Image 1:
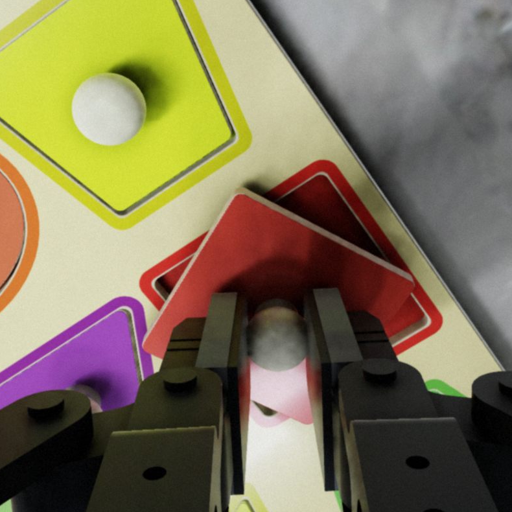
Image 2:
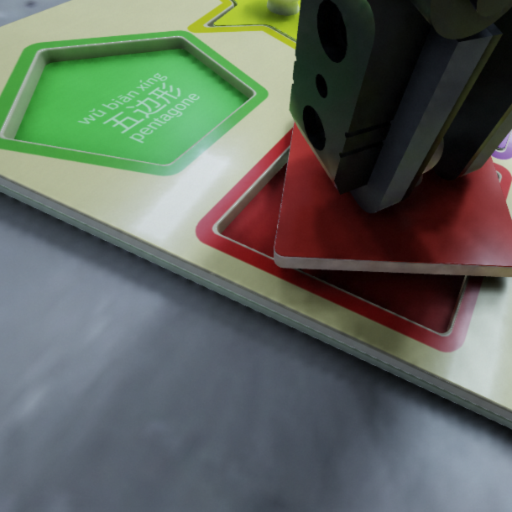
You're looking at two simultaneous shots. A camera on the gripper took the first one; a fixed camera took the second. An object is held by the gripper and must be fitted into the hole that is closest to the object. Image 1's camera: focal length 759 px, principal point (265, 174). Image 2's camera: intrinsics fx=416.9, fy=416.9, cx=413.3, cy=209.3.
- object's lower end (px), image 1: (276, 308)
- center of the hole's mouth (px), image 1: (293, 303)
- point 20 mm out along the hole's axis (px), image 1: (300, 357)
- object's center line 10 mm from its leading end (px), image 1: (277, 336)
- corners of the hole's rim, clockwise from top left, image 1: (150, 282), (323, 170), (432, 322), (267, 419)
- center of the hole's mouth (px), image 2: (378, 197)
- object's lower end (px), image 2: (396, 184)
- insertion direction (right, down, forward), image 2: [-0.22, 0.63, 0.74]
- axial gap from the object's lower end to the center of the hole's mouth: 2.2 mm
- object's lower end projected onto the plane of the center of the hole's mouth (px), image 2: (394, 191)
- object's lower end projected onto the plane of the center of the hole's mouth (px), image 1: (275, 303)

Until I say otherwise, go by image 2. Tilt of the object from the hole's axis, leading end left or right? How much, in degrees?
right, 1°

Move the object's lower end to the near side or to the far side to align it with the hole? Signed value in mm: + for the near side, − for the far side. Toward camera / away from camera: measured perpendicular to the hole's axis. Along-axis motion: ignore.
2.7

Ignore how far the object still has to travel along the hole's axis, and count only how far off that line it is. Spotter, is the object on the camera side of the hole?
No

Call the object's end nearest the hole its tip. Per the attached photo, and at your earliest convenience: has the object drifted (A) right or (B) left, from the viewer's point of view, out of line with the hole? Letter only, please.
A

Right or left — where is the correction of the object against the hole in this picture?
Left

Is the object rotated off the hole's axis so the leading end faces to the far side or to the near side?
near side

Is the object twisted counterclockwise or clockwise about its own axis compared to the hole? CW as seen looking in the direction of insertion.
counterclockwise

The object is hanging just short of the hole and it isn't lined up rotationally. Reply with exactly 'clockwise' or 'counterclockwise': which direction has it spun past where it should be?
counterclockwise

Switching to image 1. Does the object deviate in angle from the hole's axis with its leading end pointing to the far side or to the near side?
near side

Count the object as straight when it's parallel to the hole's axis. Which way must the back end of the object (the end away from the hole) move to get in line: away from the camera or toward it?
Toward it

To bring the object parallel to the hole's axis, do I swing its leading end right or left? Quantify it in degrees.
left, 1°

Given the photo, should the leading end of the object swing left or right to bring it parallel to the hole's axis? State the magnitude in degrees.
left, 1°
